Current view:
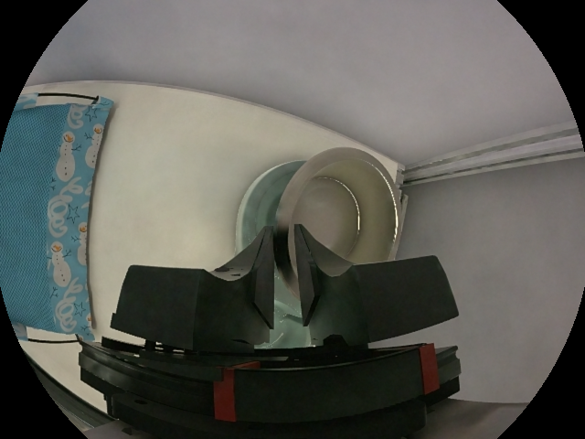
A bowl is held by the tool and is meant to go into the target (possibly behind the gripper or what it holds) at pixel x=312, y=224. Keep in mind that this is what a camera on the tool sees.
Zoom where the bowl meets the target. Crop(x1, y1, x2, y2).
crop(220, 110, 410, 300)
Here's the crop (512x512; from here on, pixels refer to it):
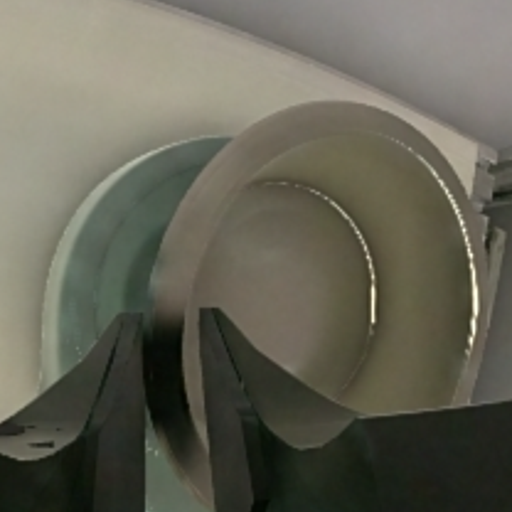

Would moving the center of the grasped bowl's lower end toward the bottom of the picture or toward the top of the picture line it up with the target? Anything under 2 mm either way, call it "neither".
neither

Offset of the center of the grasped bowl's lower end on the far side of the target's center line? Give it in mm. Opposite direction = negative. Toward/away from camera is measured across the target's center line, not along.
+1

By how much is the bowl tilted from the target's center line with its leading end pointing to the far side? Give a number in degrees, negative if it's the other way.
-14

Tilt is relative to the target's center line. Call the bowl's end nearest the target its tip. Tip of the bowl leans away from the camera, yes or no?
No

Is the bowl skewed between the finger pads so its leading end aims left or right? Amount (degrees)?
24° left
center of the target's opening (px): (247, 309)
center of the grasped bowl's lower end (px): (278, 312)
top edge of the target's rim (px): (261, 160)
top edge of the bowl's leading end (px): (296, 180)
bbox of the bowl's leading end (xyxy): [155, 177, 374, 439]
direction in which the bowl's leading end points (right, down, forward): [-0.43, -0.11, 0.90]

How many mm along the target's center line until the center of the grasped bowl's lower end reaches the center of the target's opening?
Hard to tell at this size: roughly 27 to 51 mm. A closer look would help.
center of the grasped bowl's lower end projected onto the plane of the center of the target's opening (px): (249, 309)
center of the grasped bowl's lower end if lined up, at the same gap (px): (276, 312)
